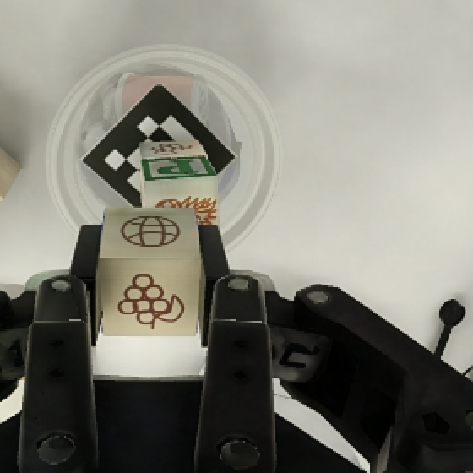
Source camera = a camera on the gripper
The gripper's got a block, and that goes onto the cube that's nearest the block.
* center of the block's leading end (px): [149, 244]
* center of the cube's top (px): [182, 213]
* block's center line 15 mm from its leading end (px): [149, 271]
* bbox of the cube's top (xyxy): [142, 174, 219, 249]
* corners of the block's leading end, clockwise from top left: [104, 206], [195, 206], [190, 280], [107, 279]
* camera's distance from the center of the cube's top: 20.6 cm
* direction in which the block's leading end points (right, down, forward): [0.01, -0.55, 0.84]
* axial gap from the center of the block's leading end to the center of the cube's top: 32.1 mm
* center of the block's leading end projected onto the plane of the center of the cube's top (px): [144, 209]

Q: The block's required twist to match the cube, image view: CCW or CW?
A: CCW

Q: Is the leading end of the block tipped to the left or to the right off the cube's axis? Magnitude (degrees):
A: right, 5°

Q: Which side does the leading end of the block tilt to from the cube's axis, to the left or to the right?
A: right

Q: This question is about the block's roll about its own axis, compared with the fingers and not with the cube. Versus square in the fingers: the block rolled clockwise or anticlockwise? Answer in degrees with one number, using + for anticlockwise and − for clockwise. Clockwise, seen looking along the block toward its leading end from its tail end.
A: 0

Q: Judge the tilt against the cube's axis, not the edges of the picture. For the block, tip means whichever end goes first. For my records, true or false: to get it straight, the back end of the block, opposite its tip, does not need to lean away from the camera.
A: True

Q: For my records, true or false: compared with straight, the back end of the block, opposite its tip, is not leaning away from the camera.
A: False

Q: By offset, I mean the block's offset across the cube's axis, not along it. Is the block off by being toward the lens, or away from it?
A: Toward the lens, 5.3 mm.

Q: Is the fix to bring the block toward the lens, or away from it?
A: Away from the lens, 5.3 mm.
